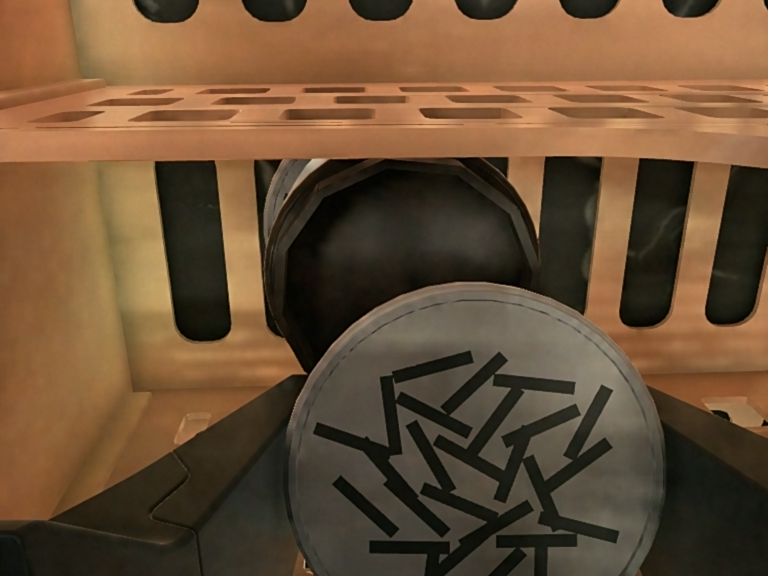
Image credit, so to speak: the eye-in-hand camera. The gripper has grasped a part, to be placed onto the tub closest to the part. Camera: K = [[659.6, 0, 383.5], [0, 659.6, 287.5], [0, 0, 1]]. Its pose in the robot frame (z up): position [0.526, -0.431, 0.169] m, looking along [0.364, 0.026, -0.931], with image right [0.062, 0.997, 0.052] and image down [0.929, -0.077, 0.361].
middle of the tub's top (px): x=407, y=294
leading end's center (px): x=467, y=457
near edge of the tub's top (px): x=372, y=162
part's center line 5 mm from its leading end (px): x=471, y=468
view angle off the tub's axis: 22°
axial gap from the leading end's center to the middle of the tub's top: 20.3 mm
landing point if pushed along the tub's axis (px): x=446, y=383
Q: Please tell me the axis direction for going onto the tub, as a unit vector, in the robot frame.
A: [0.00, 0.00, -1.00]
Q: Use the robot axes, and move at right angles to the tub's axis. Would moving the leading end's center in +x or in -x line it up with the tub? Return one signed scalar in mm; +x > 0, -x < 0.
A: -16.3
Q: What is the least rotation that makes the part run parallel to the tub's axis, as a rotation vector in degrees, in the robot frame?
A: [-3, 19, 0]
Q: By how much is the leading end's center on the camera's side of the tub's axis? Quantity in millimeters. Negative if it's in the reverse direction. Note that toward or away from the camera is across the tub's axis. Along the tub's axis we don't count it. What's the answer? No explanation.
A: -17.1
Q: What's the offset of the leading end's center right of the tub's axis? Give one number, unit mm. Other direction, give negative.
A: +2.5
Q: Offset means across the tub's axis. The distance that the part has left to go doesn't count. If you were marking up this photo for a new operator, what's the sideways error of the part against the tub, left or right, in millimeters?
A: Right, 2.5 mm
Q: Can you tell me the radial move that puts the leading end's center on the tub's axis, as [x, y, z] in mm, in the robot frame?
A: [-16.3, -5.7, 0.0]
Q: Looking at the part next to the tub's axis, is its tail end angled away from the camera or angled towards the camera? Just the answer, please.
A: towards
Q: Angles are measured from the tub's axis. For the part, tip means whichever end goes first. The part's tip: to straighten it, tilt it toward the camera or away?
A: Toward, by 19°.
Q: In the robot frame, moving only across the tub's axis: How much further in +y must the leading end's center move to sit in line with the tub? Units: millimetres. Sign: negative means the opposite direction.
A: -5.7
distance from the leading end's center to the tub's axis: 17.3 mm
